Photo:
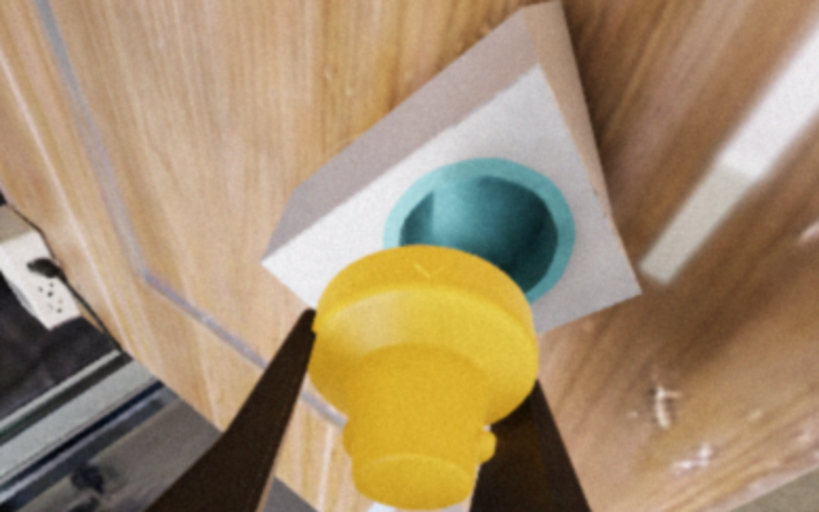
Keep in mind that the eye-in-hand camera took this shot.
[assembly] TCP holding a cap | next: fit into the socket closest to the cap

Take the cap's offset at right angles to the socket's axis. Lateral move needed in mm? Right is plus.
12 mm
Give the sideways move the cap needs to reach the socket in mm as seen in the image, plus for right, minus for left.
+12 mm
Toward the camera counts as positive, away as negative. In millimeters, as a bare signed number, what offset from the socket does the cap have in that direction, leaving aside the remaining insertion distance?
13
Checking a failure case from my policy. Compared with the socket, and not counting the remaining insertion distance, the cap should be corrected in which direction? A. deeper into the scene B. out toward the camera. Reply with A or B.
A
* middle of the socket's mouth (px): [475, 252]
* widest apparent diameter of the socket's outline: 161 px
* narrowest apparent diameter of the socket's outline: 132 px
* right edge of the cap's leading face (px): [531, 336]
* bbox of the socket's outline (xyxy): [398, 176, 557, 309]
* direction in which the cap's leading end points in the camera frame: [0.08, -0.77, 0.64]
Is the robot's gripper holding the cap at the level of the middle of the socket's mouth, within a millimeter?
no
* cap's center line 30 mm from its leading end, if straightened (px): [411, 483]
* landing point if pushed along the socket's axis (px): [431, 210]
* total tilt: 0.3°
